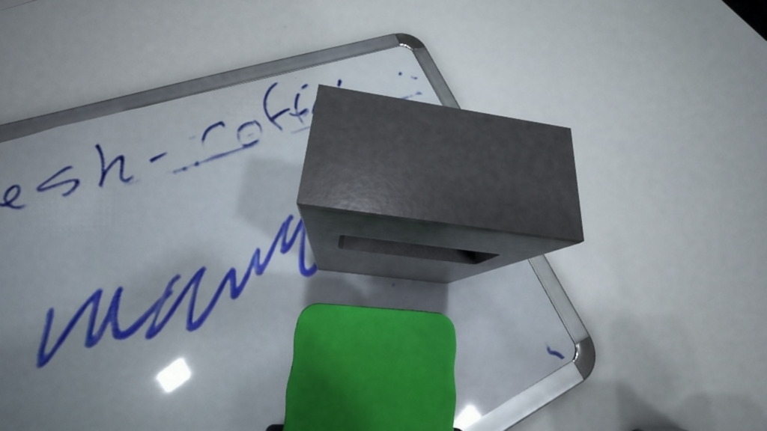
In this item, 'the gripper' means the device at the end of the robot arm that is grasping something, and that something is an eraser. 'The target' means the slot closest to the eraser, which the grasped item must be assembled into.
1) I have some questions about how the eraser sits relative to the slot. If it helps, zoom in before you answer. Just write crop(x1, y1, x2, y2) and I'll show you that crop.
crop(200, 41, 590, 431)
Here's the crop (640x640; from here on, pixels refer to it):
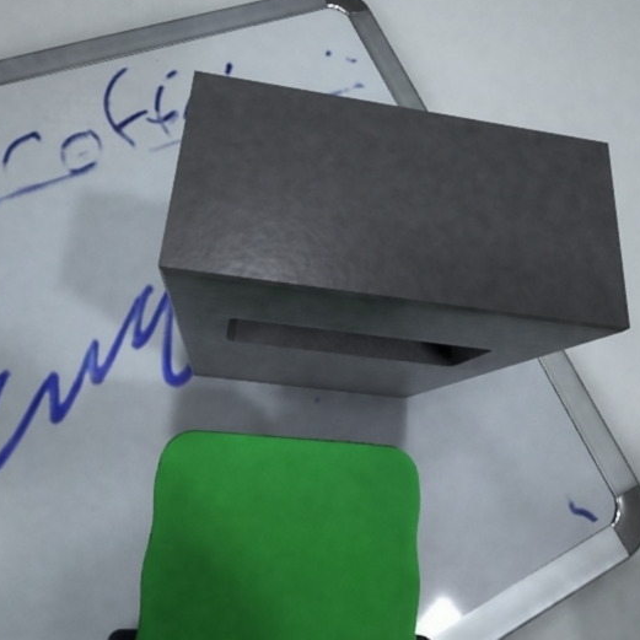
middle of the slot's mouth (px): [353, 345]
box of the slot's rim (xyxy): [226, 317, 495, 366]
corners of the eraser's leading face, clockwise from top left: [178, 426], [408, 443], [381, 444], [185, 429]
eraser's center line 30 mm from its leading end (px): [280, 582]
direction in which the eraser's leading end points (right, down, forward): [0.07, -0.95, 0.31]
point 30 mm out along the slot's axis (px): [345, 480]
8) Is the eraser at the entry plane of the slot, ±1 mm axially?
no
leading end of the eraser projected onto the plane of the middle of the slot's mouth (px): [298, 344]
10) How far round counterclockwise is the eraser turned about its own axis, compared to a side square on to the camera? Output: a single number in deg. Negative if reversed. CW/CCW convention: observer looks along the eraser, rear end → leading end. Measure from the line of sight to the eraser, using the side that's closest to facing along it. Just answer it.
-7
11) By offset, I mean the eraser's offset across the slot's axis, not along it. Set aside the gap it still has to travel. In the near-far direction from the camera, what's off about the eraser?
It's too far from the camera.
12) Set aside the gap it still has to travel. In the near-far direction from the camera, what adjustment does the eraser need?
Move it nearer the camera.
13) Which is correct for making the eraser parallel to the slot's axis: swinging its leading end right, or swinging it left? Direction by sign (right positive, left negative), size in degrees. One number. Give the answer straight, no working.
1
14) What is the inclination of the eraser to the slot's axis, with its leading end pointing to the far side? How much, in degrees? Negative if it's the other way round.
-1
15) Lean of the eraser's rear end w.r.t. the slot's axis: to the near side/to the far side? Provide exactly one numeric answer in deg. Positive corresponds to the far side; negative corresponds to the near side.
1
